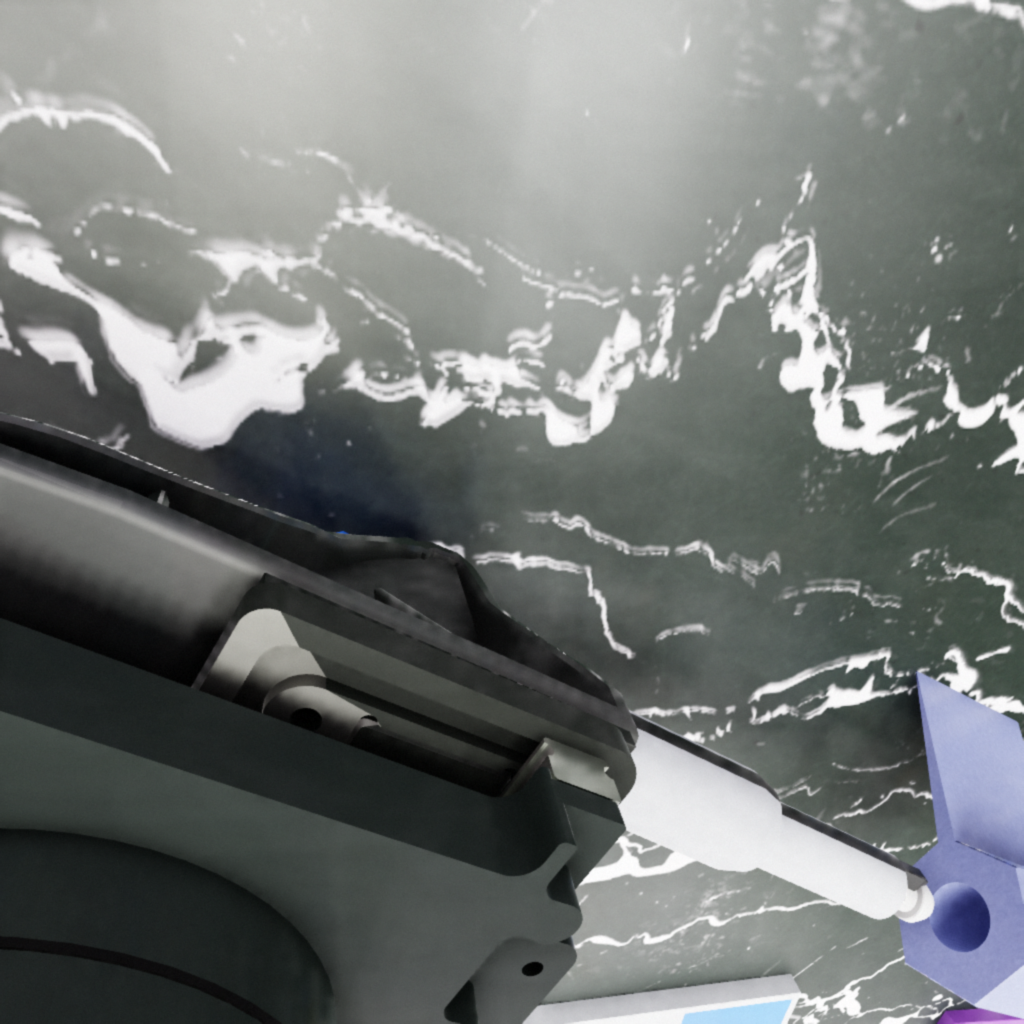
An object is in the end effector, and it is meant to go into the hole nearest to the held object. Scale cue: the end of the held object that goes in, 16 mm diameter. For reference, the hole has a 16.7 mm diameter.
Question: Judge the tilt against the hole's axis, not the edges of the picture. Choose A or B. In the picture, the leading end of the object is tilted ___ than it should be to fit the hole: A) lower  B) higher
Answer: A
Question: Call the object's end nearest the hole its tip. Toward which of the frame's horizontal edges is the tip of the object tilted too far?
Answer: Toward the bottom edge
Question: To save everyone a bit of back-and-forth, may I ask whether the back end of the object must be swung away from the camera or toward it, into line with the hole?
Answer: Toward
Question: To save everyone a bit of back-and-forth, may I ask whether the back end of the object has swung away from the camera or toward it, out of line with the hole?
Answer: Away
